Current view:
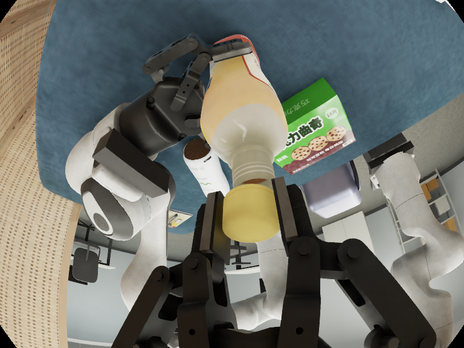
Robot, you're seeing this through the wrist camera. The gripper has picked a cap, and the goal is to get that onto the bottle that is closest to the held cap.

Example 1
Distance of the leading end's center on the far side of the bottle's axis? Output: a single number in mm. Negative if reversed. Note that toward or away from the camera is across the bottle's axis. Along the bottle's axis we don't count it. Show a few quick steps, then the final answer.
Leading end at (250, 202), bottle at (255, 189)
Gap along the axis ≈ 7.4 mm
Pushed straight on, it lands at (249, 191)
Its miss has a component of 1.0 px away from the camera
Scale that way ≈ 0.81 px/mm
Offset = 1.0 / 0.81 = 1.2 mm
=> 1.2

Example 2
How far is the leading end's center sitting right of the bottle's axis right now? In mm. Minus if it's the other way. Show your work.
Leading end at (250, 202), bottle at (255, 189)
Gap along the axis ≈ 7.4 mm
Pushed straight on, it lands at (249, 191)
Its miss has a component of 6.3 px left
Scale that way ≈ 1.7 px/mm
Offset = 6.3 / 1.7 = 3.7 mm
=> -3.7

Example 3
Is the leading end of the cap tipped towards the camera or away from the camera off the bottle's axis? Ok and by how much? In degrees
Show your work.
Leading end at (250, 202)
10 mm back along its center line: (251, 216)
If it were straight, that would be at (252, 218)
The difference has a component of 1.6 px towards the camera
At about 0.64 px/mm, that's 1.6 / 0.64 = 2.5 mm
Its back end leans asin(2.5 / 10) = 14° that way, so its leading end points away from the camera
=> Away, 14°

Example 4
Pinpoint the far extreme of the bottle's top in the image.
(256, 199)

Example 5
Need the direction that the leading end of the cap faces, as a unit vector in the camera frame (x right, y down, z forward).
[0.02, -0.67, 0.74]

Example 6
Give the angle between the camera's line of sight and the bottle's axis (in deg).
61°

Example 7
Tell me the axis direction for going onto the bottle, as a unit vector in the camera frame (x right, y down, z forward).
[-0.06, -0.83, 0.56]
